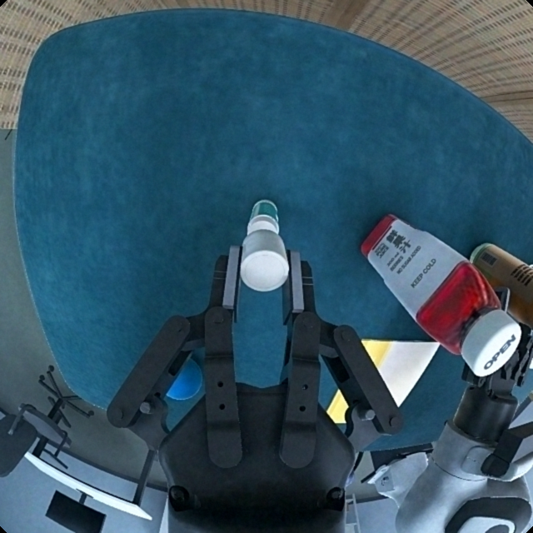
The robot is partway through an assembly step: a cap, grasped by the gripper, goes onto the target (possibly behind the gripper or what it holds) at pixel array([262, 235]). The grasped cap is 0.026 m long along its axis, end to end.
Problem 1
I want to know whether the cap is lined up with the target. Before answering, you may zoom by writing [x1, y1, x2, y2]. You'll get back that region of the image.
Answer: [210, 200, 310, 300]
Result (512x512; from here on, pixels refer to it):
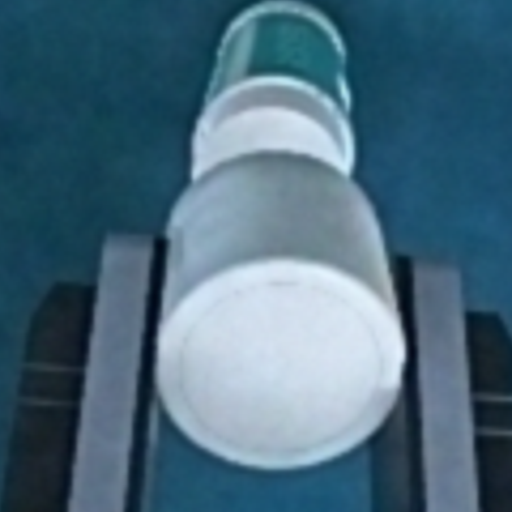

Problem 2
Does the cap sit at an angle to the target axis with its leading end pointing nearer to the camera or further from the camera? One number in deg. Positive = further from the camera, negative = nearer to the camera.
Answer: -8

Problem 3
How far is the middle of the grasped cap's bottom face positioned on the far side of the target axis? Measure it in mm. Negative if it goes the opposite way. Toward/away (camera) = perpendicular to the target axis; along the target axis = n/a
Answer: -2.9

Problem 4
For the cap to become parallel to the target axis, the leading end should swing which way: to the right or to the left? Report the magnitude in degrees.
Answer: 4° right

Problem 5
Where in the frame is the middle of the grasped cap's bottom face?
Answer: (272, 248)

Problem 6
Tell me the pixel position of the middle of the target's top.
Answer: (270, 182)

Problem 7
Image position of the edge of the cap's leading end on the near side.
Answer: (284, 149)

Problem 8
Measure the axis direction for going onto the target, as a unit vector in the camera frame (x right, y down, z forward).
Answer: [0.02, -0.41, 0.91]

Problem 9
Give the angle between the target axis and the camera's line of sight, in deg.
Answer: 17

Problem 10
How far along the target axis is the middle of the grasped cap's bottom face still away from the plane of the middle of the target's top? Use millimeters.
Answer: 34.4 mm

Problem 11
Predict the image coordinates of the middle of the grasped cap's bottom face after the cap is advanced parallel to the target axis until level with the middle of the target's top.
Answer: (280, 163)
